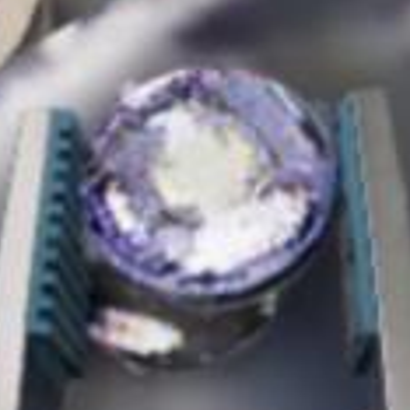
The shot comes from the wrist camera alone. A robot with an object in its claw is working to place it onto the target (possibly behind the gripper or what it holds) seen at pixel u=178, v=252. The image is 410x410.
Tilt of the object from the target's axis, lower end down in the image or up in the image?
Down
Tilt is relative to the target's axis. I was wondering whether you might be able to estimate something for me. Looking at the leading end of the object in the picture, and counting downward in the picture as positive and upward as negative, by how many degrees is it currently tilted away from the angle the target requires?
+10.7°
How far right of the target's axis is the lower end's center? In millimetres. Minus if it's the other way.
5
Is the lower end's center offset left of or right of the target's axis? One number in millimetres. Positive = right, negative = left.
5
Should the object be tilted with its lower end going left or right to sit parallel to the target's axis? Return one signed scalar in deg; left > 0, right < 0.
11.6
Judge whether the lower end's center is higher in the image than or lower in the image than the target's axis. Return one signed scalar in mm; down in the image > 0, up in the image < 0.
-10
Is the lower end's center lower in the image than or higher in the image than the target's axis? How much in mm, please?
10 mm higher
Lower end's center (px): (210, 193)
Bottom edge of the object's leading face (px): (210, 313)
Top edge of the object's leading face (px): (210, 85)
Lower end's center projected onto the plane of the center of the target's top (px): (205, 200)
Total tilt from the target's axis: 15.9 degrees
